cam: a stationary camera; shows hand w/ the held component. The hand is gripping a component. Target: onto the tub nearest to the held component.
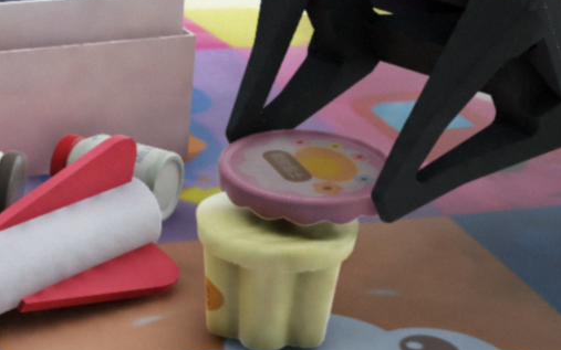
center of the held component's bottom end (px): (306, 187)
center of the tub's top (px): (277, 218)
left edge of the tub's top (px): (195, 210)
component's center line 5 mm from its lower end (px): (307, 173)
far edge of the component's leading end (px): (309, 152)
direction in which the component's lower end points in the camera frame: [-0.03, 0.92, 0.40]
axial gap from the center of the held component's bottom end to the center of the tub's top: 6.4 mm
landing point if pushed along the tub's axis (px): (304, 206)
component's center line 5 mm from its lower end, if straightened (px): (308, 173)
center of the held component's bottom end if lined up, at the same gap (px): (279, 199)
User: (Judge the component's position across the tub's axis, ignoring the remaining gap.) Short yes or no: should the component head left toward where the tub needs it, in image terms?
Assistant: Yes
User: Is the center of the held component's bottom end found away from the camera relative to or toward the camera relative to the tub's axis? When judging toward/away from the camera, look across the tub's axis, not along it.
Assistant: away
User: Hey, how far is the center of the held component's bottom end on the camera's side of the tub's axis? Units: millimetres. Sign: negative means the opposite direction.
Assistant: -12.2
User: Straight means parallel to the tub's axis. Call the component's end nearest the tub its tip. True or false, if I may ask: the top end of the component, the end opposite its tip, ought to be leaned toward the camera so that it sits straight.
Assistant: False
